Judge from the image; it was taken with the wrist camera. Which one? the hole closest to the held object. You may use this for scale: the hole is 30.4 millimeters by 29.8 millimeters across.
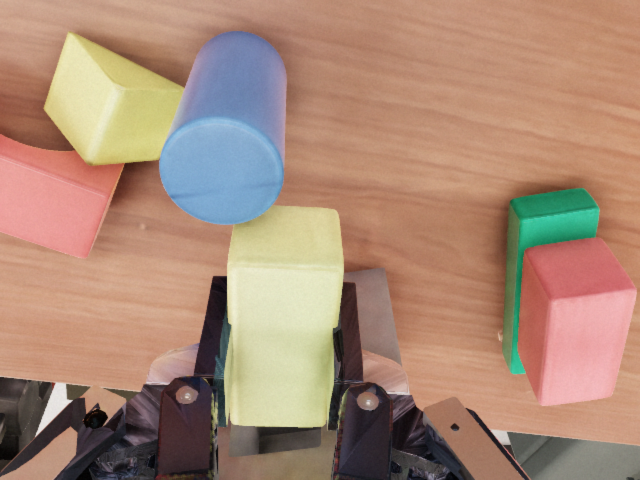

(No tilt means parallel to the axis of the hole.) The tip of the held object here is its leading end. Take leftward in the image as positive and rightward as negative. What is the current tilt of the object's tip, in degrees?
14.5°
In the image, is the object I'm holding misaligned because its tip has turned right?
No
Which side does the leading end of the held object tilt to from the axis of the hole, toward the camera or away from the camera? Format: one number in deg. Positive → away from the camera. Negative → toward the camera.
-0.8
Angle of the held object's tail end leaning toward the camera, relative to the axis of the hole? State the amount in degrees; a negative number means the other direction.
-0.8
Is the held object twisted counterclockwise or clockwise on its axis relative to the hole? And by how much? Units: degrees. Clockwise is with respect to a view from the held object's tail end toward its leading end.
counterclockwise, 0.1°
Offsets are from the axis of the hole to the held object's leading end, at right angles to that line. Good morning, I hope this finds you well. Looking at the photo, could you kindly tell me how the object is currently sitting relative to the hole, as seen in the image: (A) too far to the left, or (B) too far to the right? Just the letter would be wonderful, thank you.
B
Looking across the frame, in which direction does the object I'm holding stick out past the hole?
To the right.
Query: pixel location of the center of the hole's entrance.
(275, 410)
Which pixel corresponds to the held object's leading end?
(279, 390)
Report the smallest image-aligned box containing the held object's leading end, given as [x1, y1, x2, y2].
[229, 356, 326, 429]
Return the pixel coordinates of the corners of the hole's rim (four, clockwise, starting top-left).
(235, 379), (318, 368), (321, 446), (227, 458)
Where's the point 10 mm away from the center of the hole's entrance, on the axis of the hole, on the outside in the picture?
(269, 392)
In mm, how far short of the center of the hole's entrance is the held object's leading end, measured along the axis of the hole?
9.7 mm
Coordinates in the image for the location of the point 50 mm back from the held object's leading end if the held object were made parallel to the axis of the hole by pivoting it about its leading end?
(241, 277)
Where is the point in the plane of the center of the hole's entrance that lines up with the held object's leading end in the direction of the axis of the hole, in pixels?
(285, 408)
